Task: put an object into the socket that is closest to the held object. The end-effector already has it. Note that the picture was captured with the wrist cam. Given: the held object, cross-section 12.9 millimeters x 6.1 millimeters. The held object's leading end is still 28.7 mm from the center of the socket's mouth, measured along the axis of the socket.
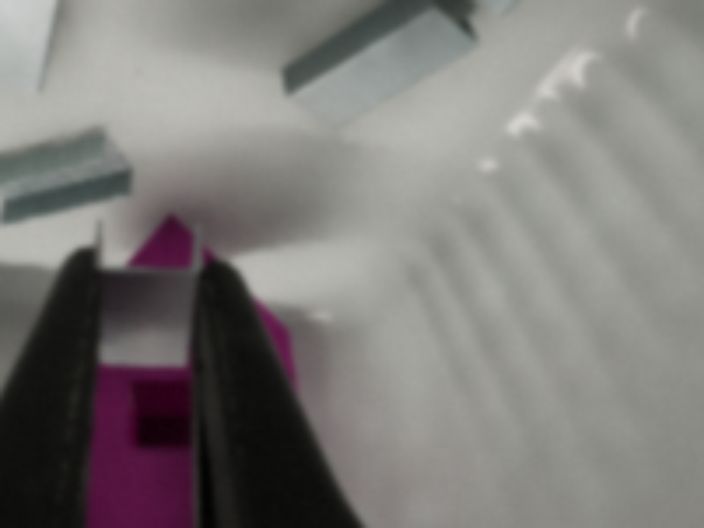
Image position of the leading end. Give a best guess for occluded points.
(144, 341)

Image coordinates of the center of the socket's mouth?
(175, 412)

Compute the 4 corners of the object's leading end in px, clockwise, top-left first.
(102, 318), (187, 320), (189, 367), (99, 364)

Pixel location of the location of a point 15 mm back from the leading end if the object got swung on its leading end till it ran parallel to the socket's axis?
(135, 294)

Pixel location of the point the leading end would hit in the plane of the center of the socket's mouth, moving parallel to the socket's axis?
(158, 413)

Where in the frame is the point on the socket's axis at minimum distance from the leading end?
(165, 340)

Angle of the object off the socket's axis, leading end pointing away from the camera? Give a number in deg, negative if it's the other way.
2.1

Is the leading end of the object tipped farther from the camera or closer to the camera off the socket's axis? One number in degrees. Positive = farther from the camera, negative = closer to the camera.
2.1

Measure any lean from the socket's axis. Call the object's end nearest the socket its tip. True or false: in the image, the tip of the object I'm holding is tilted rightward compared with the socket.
False
